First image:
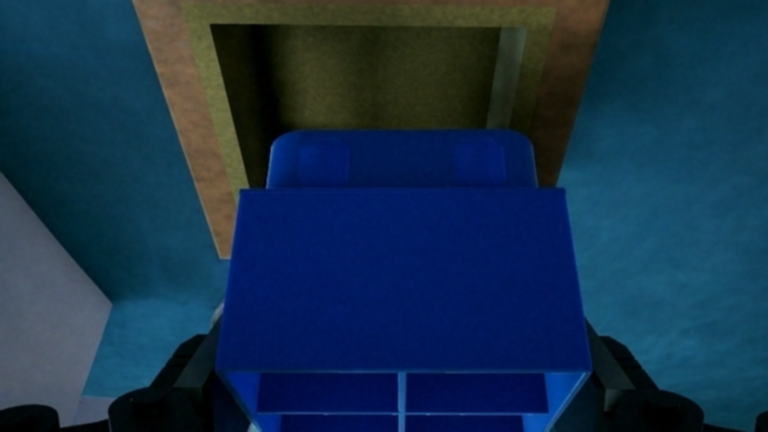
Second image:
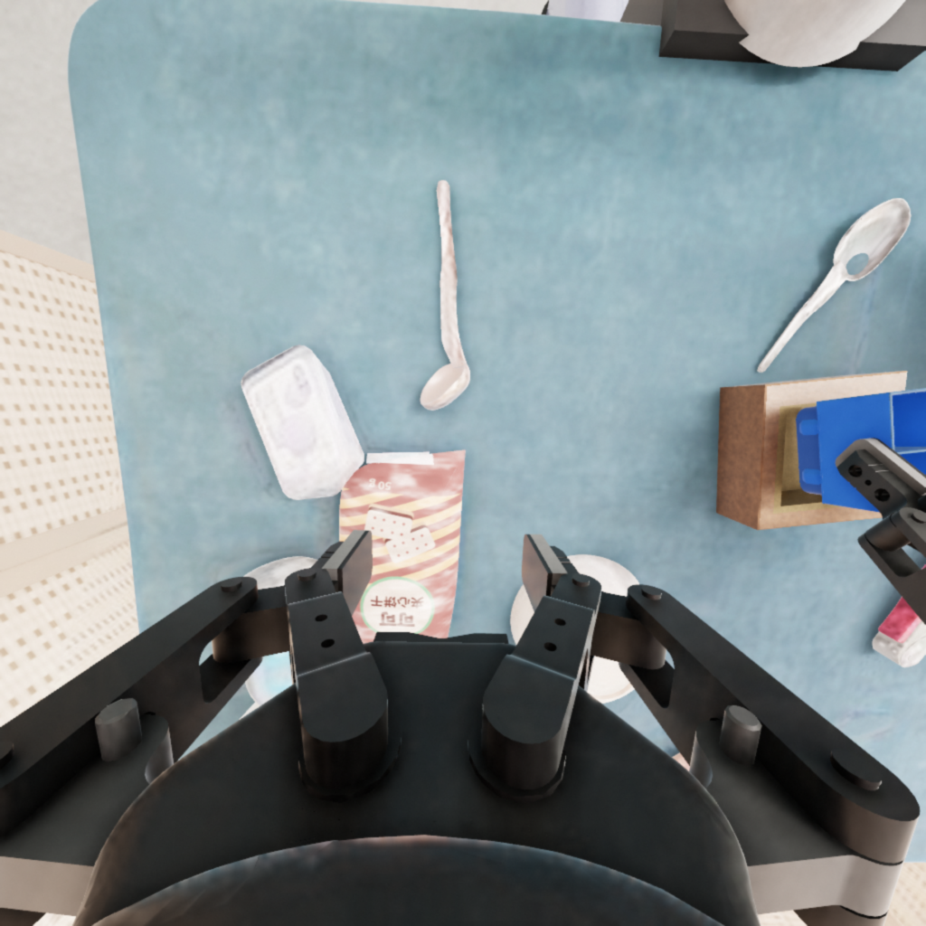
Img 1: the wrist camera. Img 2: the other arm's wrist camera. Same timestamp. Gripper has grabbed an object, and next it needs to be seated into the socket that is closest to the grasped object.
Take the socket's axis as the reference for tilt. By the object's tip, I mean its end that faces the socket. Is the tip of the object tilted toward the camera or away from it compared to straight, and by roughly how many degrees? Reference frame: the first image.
Toward the camera, 7°

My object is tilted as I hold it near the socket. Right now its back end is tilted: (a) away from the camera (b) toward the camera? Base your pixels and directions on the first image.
a

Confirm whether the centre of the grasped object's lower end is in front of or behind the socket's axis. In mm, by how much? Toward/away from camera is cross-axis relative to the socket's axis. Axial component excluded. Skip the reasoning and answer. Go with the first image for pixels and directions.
8.6 mm behind

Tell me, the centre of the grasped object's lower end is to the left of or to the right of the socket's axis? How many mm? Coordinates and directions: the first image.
8.2 mm right

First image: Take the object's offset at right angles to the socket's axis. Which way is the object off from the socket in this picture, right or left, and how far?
Right, 8.2 mm

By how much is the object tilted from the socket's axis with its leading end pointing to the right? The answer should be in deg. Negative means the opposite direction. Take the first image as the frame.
-1

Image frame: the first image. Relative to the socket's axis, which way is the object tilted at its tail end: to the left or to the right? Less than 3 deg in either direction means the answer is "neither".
neither
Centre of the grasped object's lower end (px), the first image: [401, 201]
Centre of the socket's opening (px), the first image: [370, 138]
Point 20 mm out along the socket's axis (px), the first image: [367, 200]
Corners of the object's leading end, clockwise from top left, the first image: [265, 129], [538, 127], [503, 256], [299, 256]
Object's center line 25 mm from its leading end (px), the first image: [401, 293]
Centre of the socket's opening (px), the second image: [830, 456]
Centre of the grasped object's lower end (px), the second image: [840, 447]
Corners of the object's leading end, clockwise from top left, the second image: [794, 408], [882, 399], [886, 485], [799, 494]
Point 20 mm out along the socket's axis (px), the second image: [863, 460]
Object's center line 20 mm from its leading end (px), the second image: [876, 447]
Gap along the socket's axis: 13.0 mm
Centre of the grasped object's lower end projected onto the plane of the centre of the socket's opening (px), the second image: [820, 445]
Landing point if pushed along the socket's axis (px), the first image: [401, 163]

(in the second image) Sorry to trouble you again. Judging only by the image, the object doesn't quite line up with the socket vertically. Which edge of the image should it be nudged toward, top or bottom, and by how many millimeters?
Bottom, 6.9 mm

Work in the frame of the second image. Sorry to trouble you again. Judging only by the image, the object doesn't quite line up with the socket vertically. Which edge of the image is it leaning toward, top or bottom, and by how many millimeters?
Top, 6.9 mm
